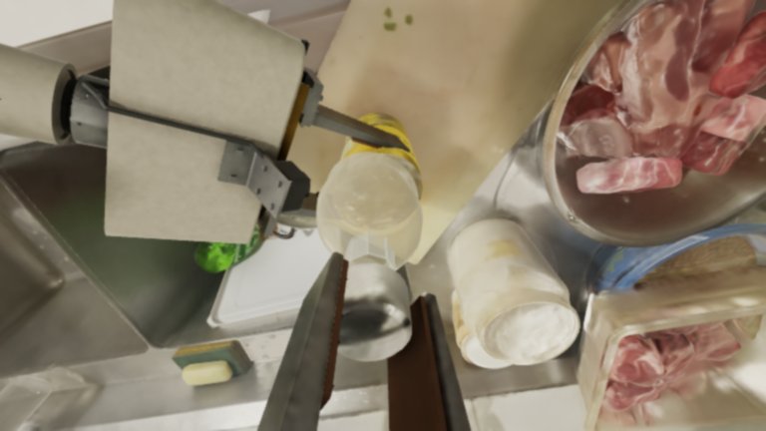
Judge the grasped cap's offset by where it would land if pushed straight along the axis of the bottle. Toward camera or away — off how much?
9.0 mm toward the camera.
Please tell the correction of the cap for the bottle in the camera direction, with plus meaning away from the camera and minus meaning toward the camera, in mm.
+9.0 mm
